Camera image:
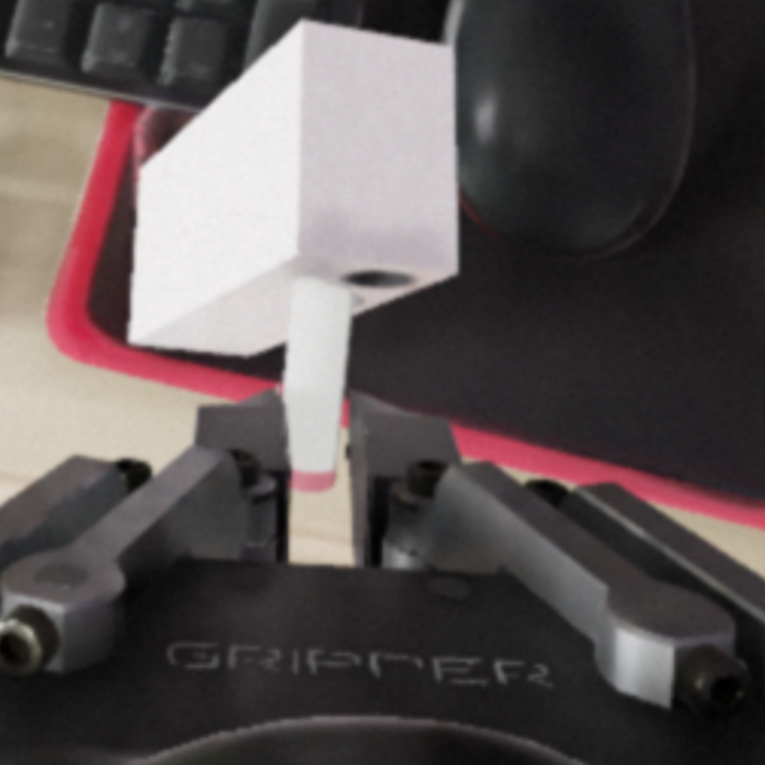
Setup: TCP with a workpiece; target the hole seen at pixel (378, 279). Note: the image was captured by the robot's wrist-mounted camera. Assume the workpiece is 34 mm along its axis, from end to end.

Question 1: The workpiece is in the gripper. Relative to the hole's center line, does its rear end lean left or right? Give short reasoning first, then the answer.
Leading end at [324, 279]
30 mm back along its center line: [305, 463]
If it were straight, that would be at [321, 466]
The difference has a component of 17.3 px left
At about 6.23 px/mm, that's 17.3 / 6.23 = 2.8 mm
Its rear end leans asin(2.8 / 30) = 5° that way, so its leading end points right
Answer: Left

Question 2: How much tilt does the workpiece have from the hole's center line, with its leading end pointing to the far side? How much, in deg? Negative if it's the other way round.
-15
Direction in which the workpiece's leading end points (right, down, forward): [0.11, -0.99, 0.10]
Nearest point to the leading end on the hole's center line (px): [378, 290]
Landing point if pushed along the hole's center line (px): [324, 268]
